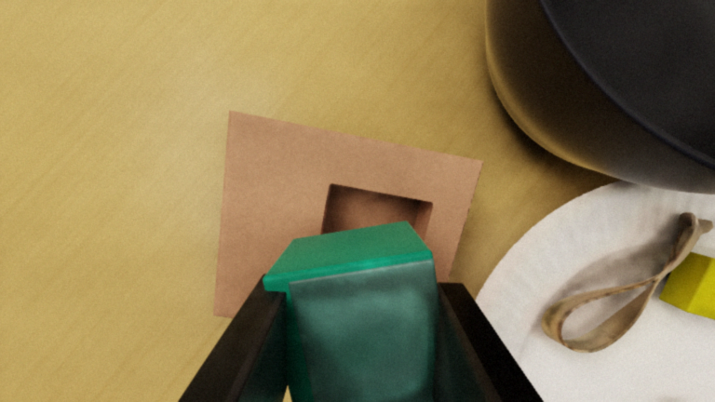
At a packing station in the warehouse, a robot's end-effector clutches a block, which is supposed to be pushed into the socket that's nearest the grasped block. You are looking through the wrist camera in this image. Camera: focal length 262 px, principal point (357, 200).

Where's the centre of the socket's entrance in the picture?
(371, 244)
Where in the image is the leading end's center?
(359, 285)
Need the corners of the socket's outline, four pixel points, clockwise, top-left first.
(329, 182), (434, 202), (409, 298), (312, 282)
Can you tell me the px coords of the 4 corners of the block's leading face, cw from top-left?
(292, 238), (407, 219), (423, 329), (315, 346)
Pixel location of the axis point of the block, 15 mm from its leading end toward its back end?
(360, 315)
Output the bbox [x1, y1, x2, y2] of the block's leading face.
[292, 219, 423, 346]
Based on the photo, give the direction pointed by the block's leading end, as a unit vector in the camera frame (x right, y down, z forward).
[0.00, -0.16, 0.99]
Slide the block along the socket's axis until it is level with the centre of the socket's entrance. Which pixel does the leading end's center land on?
(358, 258)
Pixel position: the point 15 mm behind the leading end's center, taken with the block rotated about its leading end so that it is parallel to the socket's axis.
(361, 319)
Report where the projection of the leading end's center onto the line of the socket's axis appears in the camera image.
(375, 268)
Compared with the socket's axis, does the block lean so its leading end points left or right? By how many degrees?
0 deg
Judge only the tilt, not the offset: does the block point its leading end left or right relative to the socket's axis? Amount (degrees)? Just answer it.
0 deg
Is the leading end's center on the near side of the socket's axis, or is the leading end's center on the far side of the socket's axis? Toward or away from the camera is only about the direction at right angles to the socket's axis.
Far side
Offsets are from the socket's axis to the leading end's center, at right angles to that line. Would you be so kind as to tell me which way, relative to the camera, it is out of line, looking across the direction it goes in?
Away from the camera
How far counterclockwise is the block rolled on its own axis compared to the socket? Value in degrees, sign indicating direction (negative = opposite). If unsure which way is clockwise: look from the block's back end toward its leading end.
+20
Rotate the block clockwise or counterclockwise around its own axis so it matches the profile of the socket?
Clockwise
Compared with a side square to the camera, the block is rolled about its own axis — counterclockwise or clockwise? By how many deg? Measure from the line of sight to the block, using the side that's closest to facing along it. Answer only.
8 deg counterclockwise
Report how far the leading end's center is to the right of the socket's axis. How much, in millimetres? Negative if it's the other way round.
-5
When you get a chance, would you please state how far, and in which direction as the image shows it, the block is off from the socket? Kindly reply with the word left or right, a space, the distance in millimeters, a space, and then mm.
left 5 mm
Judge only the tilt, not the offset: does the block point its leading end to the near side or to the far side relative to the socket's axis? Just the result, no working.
Far side
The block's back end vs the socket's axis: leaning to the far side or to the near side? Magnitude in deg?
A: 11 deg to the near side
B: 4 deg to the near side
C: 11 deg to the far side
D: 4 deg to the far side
B
